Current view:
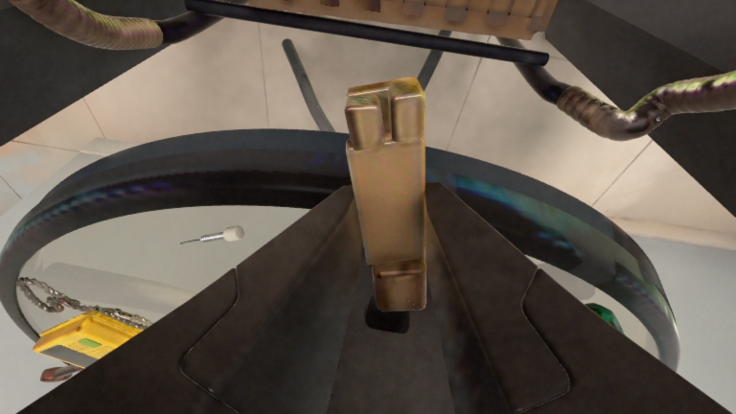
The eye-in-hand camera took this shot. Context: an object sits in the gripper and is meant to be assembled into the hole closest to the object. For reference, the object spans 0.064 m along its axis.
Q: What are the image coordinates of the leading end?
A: (400, 297)
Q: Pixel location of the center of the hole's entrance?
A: (386, 313)
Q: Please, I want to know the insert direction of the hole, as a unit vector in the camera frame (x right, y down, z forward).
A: [-0.09, 0.71, 0.70]
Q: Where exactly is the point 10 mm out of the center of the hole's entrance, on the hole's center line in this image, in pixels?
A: (390, 300)
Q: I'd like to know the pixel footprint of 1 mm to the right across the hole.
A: 2.5
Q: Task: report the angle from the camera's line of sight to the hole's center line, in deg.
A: 28
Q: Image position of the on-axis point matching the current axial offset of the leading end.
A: (399, 269)
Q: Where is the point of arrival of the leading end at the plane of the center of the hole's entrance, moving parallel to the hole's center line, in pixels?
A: (387, 339)
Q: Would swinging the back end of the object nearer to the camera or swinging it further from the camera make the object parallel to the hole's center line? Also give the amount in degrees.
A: 1 deg nearer
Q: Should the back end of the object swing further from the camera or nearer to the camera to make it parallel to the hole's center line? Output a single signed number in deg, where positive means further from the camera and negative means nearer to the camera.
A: -1
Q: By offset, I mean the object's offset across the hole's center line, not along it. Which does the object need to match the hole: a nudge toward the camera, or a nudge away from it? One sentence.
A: It needs a nudge away from the camera.
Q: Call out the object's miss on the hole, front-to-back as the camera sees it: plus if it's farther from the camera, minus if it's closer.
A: -10 mm
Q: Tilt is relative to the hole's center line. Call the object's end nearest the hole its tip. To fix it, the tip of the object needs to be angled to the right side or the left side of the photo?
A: It needs to be angled to the left side.
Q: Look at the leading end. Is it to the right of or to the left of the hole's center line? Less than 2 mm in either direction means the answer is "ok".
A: Right
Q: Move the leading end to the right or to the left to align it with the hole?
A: Left
